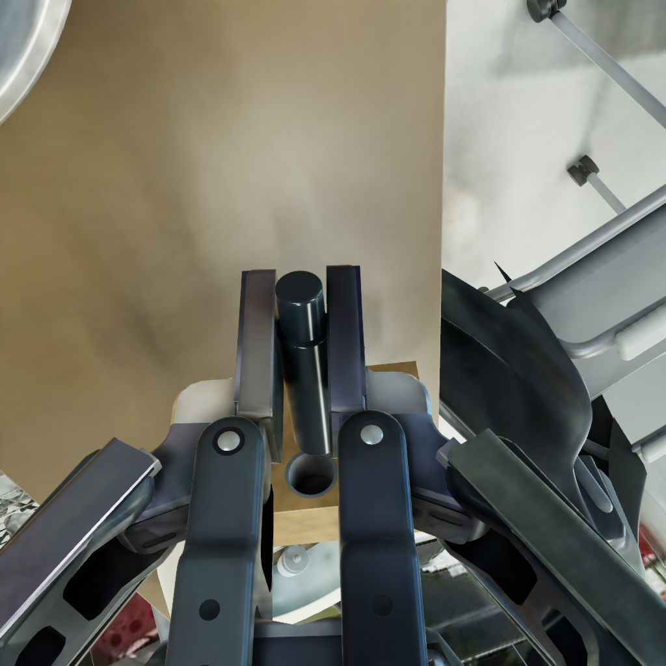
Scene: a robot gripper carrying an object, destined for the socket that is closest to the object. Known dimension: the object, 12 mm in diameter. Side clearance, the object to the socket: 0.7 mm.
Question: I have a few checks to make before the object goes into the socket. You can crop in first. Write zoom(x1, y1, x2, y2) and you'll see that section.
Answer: zoom(220, 270, 490, 540)
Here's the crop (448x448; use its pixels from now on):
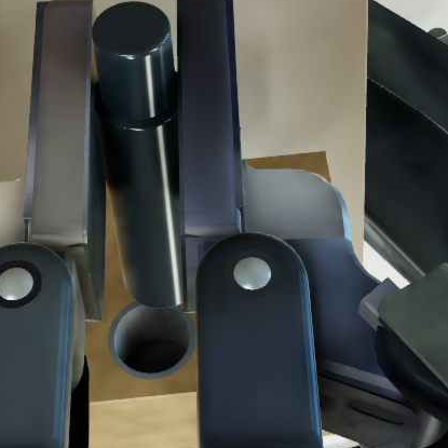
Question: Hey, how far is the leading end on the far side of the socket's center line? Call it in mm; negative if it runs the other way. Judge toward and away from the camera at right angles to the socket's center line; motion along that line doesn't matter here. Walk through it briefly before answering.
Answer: Leading end at [162, 275], socket at [152, 337]
Gap along the axis ≈ 30.5 mm
Pushed straight in, it lands at [176, 361]
Its miss has a component of 27.7 px towards the camera
Scale that way ≈ 5.22 px/mm
Offset = 27.7 / 5.22 = 5.3 mm
Answer: -5.3
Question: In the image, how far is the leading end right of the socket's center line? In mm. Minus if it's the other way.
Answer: 3.5
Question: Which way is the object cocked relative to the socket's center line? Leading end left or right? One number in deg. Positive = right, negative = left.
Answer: -1
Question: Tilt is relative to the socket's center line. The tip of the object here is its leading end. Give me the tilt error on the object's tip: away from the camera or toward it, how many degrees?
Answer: Toward the camera, 4°
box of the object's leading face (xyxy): [123, 243, 201, 309]
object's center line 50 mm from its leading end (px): [133, 51]
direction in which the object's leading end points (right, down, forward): [0.05, 0.65, 0.75]
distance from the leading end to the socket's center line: 6.3 mm
